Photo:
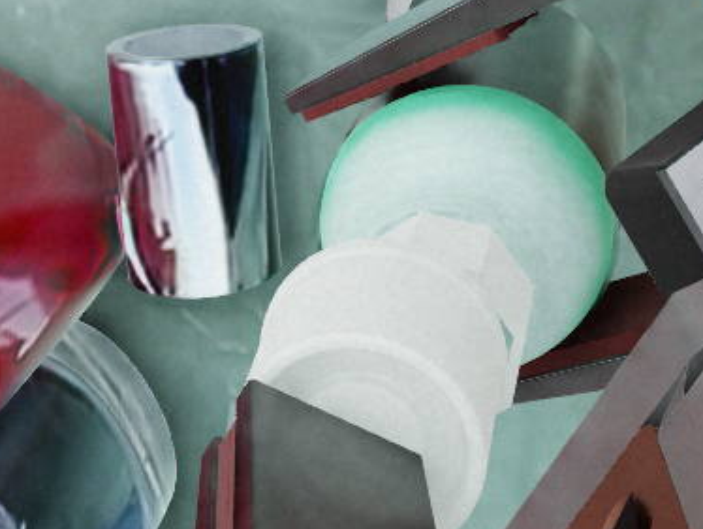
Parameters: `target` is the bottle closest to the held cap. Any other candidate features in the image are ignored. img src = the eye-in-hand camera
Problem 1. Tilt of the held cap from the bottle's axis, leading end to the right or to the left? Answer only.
Left
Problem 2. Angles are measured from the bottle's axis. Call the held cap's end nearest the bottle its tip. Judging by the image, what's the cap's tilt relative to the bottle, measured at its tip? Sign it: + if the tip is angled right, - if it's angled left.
-2.6°
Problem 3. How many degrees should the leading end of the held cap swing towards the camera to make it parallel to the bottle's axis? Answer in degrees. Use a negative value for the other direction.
-2.8
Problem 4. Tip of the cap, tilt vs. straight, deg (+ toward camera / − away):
2.8°
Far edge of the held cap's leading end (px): [350, 447]
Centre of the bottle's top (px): [425, 348]
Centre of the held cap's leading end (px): [384, 346]
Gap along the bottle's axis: 3.5 mm
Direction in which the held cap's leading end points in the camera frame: [0.22, -0.26, 0.94]
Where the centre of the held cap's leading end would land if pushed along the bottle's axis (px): [388, 336]
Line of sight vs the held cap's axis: 28.0°
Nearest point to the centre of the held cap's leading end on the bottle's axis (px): [422, 359]
